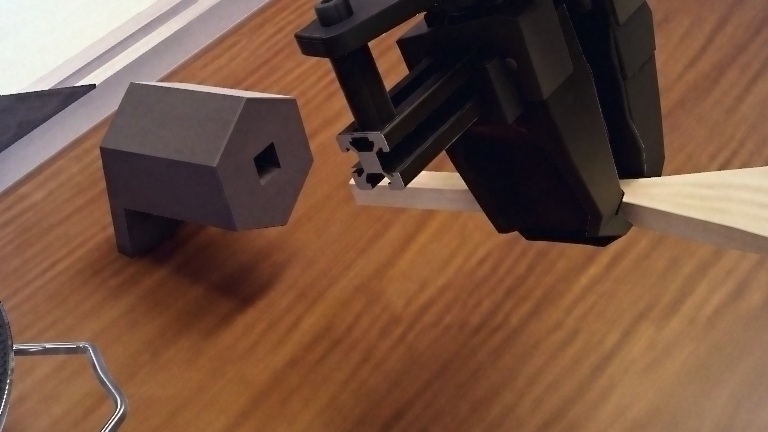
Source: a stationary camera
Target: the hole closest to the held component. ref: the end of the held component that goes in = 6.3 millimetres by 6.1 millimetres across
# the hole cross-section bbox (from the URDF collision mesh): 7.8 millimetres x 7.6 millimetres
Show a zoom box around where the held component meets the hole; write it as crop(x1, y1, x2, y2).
crop(230, 70, 510, 350)
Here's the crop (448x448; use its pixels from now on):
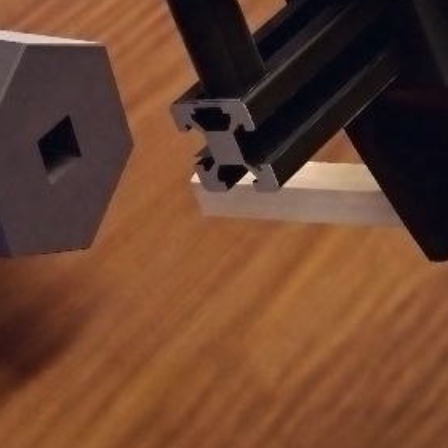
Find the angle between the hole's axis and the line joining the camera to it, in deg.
50°
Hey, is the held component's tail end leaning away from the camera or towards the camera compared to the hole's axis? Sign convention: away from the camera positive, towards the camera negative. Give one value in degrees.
-5
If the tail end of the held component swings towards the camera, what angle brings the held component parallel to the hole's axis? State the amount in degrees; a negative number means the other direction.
-5
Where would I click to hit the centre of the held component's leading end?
(204, 186)
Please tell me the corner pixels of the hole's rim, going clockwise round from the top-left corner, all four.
(36, 141), (68, 114), (82, 157), (50, 185)
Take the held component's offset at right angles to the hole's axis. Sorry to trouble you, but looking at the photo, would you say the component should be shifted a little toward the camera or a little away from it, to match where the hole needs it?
toward
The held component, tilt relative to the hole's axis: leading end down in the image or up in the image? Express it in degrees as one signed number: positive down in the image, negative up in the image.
+6
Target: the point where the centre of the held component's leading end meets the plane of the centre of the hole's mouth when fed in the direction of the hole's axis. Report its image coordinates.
(71, 163)
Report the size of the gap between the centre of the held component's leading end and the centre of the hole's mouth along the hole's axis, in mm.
25 mm
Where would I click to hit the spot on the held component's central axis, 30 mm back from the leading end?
(378, 193)
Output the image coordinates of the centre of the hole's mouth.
(59, 149)
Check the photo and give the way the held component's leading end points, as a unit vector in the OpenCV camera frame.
[-0.78, -0.04, 0.63]
